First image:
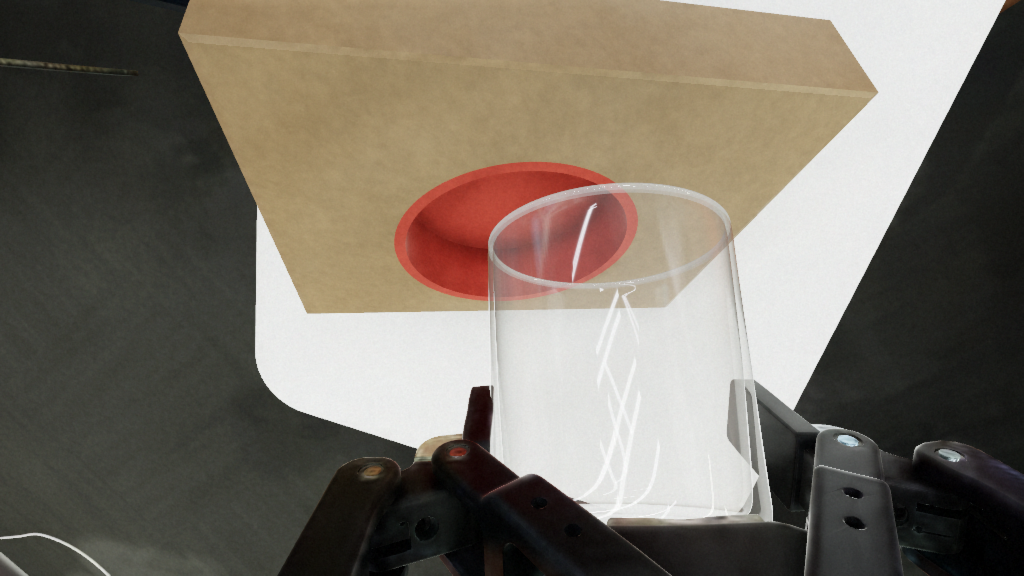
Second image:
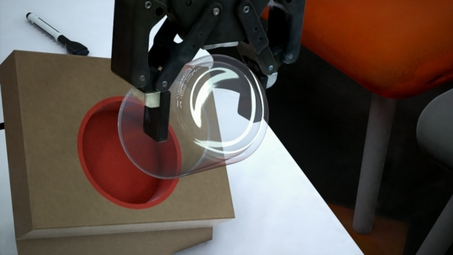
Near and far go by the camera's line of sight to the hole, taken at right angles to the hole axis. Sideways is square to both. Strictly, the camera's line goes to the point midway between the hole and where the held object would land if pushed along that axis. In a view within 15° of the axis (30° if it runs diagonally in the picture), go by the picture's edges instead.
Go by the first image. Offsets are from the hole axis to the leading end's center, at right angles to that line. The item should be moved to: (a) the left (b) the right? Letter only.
a

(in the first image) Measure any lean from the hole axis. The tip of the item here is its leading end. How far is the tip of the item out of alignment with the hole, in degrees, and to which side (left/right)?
7 degrees, right

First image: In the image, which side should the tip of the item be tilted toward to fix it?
Left

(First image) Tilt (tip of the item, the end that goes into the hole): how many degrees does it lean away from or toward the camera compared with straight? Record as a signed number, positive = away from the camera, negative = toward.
-8°

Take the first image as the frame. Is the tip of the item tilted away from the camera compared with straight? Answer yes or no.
no

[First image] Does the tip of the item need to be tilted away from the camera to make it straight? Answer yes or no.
yes

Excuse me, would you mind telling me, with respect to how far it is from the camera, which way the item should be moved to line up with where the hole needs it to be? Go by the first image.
Farther from the camera

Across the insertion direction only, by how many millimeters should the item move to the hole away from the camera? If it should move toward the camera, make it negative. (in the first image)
+7 mm

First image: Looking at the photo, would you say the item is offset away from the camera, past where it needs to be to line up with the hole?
No
